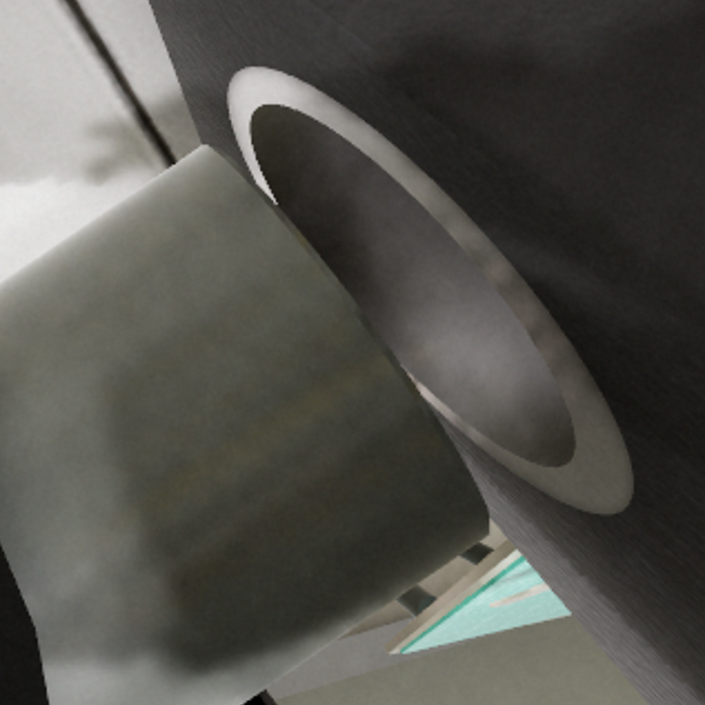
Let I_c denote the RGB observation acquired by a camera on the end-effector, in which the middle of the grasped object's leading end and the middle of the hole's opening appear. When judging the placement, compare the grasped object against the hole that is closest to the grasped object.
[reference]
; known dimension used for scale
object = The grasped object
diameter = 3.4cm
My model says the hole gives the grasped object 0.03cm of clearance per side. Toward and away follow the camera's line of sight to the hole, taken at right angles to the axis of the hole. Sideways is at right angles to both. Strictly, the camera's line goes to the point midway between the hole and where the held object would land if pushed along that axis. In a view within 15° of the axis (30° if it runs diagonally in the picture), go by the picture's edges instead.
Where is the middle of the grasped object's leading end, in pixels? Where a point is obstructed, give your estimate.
[326, 316]
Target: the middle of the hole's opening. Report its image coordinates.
[377, 275]
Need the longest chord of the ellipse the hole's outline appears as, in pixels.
471
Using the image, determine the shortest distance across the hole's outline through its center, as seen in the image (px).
123
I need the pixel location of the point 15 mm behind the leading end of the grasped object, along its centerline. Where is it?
[172, 421]
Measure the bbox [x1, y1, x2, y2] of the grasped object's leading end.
[206, 141, 496, 529]
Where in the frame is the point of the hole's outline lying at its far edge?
[343, 300]
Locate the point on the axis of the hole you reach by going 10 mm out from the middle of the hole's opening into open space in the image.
[282, 346]
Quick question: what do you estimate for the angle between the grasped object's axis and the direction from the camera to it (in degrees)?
84
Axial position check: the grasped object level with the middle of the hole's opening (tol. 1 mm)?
No
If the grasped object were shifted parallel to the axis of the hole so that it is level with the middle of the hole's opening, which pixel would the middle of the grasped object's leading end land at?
[383, 273]
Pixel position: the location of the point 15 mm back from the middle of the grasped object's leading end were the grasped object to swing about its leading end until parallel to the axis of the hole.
[175, 429]
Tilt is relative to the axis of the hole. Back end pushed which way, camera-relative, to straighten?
Toward the camera.
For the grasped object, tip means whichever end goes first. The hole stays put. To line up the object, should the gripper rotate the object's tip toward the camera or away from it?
Rotate the tip 3° away from the camera.
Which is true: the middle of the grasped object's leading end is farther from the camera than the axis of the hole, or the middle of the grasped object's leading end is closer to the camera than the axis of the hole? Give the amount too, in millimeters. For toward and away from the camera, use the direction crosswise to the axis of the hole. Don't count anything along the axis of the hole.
1.7 mm closer
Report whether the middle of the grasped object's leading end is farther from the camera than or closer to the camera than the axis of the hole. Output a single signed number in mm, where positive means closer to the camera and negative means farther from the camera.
1.7
